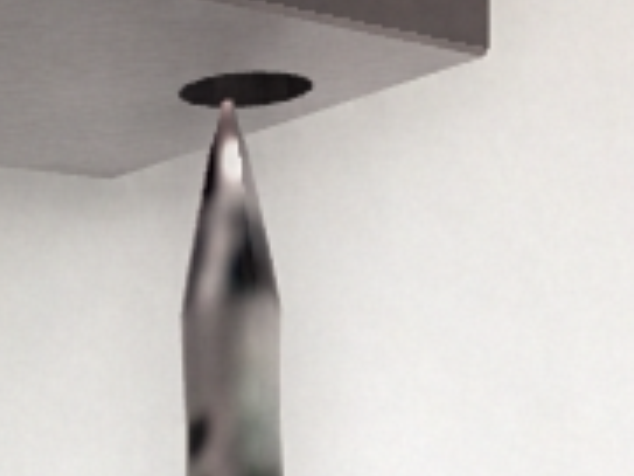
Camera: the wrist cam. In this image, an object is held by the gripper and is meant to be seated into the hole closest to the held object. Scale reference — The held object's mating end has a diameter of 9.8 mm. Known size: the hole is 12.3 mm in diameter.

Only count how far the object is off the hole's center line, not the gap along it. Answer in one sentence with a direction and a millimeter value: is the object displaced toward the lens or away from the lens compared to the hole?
It is displaced 3.4 mm away from the lens.
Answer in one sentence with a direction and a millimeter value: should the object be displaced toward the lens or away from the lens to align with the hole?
It should be displaced 3.4 mm toward the lens.
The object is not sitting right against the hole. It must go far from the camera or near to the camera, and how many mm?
Near to the camera, by 3.4 mm.
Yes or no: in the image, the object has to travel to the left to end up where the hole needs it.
No
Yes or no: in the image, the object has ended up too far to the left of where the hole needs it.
Yes
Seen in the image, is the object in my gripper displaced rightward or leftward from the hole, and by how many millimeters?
Leftward, 1.7 mm
